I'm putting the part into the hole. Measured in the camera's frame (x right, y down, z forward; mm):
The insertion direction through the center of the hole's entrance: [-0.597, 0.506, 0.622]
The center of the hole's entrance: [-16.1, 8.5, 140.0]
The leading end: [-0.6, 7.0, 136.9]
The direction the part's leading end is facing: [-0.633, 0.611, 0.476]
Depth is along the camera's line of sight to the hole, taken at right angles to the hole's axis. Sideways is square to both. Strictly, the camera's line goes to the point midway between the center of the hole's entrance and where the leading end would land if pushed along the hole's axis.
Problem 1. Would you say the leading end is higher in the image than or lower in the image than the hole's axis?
lower
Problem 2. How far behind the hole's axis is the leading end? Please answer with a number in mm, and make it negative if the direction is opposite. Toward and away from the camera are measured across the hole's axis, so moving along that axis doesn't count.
5.6
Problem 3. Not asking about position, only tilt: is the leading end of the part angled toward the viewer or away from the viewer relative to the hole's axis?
toward
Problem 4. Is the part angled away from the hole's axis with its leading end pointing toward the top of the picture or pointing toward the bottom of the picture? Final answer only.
down
